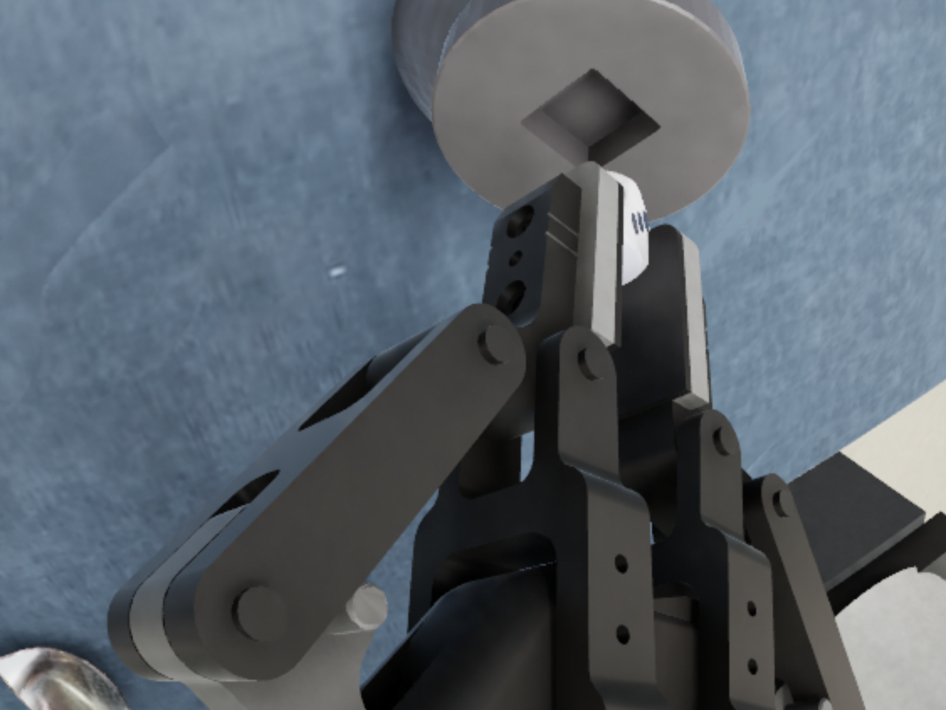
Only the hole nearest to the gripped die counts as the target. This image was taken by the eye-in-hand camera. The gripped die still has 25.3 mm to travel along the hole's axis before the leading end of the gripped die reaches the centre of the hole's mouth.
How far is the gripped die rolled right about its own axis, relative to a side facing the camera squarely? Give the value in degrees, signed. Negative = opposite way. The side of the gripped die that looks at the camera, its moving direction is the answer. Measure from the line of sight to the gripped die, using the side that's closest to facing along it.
-19
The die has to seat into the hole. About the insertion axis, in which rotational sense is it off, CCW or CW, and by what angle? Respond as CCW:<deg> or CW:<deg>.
CW:25
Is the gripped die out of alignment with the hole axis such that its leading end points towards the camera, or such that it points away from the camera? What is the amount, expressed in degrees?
0°
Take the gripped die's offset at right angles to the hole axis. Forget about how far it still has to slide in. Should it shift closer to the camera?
No
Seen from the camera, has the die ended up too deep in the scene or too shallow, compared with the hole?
Too shallow
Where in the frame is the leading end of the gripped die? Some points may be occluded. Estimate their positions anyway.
[599, 199]
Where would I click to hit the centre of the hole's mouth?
[590, 124]
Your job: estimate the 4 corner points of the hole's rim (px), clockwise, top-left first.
[518, 122], [593, 67], [662, 127], [587, 176]
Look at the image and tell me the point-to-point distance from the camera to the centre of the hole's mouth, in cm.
19.0 cm
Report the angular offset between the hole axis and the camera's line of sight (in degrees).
41°
